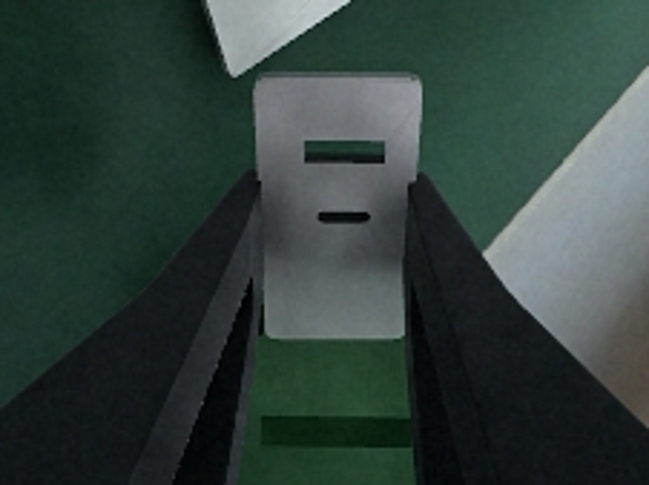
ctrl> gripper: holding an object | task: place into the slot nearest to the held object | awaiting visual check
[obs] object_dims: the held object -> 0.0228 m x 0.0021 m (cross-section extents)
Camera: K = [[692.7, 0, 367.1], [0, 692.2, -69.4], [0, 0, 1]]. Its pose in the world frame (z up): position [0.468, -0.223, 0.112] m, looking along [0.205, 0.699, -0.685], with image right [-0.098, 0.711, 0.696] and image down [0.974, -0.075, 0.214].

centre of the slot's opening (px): (334, 431)
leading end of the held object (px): (335, 333)
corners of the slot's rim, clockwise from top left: (260, 415), (411, 417), (412, 448), (255, 445)
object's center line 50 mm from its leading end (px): (338, 81)
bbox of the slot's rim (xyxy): [255, 415, 412, 448]
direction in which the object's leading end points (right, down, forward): [-0.03, 0.92, 0.40]
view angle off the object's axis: 36°
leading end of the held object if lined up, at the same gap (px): (333, 347)
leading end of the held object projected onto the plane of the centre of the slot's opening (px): (336, 416)

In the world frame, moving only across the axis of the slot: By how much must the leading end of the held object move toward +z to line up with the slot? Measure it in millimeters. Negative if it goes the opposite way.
1.8

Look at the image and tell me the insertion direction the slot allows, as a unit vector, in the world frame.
[0.99, 0.13, 0.00]

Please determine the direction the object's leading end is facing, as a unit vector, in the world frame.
[0.98, 0.19, -0.10]

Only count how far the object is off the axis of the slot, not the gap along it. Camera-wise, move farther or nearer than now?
Nearer

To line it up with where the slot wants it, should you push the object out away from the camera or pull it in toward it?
Pull in

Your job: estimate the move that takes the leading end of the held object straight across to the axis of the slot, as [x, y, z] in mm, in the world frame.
[0.3, -1.9, 1.8]

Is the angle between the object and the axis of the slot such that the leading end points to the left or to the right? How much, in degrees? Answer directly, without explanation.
left, 1°

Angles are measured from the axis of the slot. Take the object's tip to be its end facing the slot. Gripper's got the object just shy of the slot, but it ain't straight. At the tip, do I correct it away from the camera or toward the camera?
Toward

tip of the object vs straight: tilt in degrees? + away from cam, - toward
+7°
